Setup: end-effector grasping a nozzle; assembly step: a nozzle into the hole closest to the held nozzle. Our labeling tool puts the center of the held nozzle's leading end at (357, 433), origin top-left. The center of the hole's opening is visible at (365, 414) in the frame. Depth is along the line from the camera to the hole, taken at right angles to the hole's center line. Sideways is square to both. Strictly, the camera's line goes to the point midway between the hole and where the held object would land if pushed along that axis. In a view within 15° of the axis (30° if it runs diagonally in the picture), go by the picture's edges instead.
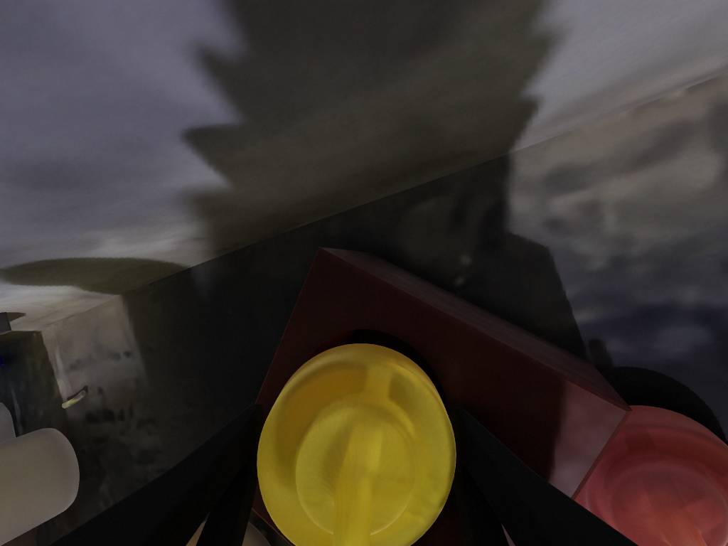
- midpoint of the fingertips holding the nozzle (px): (357, 422)
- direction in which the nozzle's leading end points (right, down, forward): [0.01, -0.02, 1.00]
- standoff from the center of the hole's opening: 12.0 mm
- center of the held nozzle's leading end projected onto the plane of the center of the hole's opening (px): (372, 417)
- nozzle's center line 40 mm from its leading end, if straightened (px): (277, 522)

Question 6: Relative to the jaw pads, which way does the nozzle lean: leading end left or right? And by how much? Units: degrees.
right, 1°

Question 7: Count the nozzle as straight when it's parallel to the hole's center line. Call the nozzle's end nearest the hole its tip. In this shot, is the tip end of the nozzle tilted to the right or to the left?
It's tilted to the left.

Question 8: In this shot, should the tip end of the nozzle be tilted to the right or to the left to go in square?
It should be tilted to the right.
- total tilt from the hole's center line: 22°
